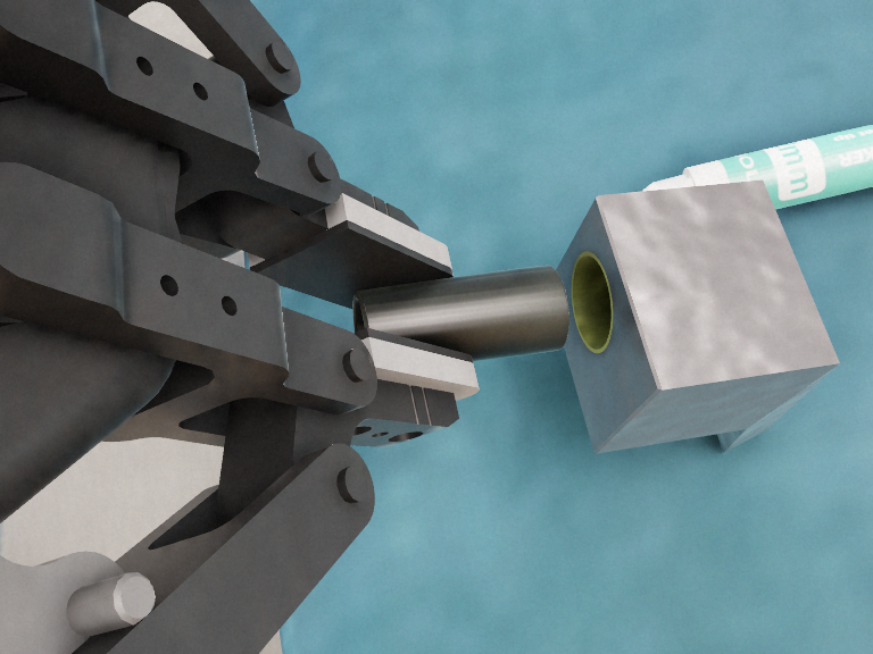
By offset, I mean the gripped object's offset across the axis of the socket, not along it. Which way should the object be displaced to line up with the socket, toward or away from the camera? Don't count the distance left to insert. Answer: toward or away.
toward
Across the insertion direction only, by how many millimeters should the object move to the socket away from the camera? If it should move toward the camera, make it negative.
-0.9 mm
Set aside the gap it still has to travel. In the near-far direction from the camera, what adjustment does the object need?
Move it nearer the camera.
